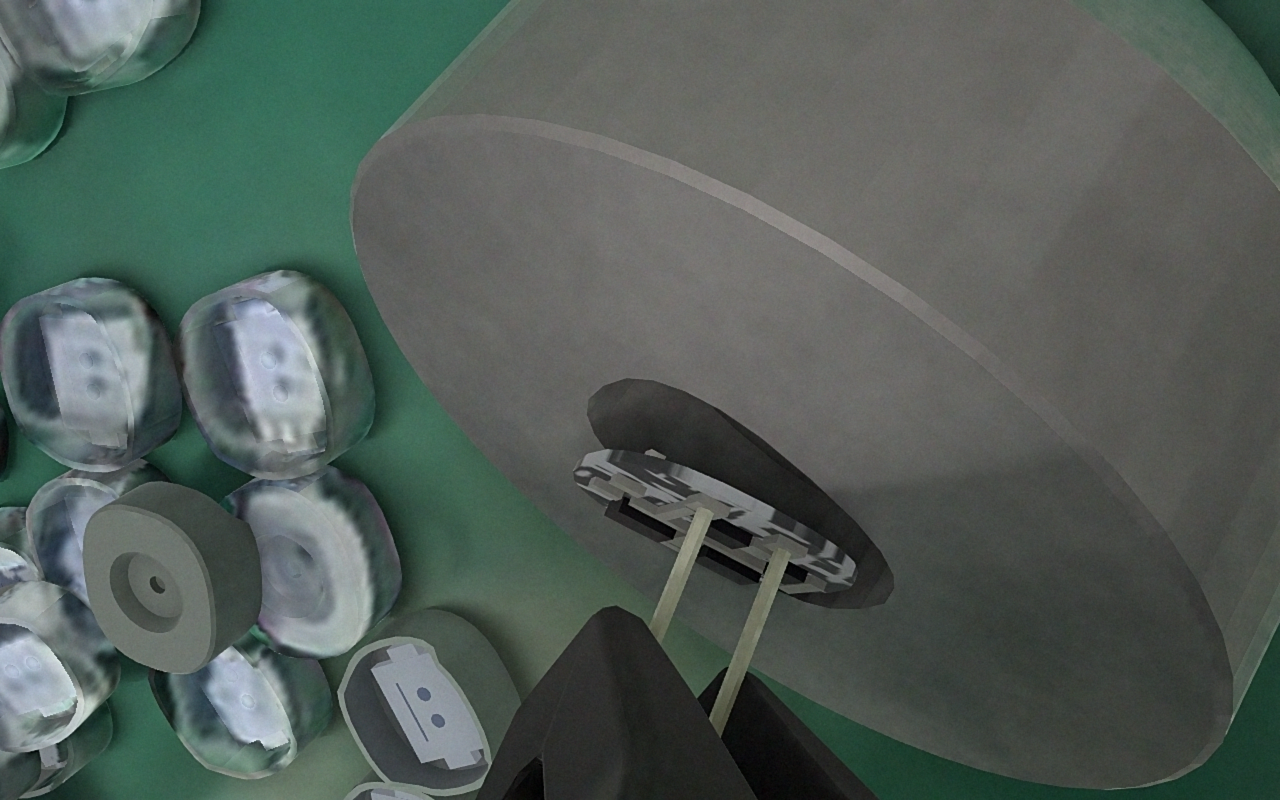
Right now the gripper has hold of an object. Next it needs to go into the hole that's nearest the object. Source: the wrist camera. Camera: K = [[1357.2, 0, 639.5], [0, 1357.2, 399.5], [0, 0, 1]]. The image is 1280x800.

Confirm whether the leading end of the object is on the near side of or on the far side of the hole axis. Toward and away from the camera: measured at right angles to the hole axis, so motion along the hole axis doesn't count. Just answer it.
Near side

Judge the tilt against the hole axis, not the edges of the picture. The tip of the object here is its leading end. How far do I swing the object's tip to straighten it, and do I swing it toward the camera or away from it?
5°, away from the camera

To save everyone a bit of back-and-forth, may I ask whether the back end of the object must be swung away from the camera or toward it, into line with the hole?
Toward

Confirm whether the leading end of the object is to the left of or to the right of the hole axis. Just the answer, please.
Left

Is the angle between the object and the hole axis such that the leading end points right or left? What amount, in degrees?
Left, 12 degrees

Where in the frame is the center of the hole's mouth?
(734, 499)

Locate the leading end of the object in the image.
(720, 505)

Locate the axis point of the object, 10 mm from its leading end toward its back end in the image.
(678, 609)

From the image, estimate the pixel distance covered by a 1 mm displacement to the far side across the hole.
4.0

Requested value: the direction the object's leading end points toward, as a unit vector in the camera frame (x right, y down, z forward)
[0.38, -0.87, 0.31]

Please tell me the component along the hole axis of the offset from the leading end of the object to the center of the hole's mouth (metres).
0.002 m

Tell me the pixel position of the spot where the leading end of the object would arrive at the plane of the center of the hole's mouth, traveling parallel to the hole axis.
(731, 489)

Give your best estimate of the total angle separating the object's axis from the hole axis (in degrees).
13 degrees

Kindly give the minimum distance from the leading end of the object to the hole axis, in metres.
0.002 m
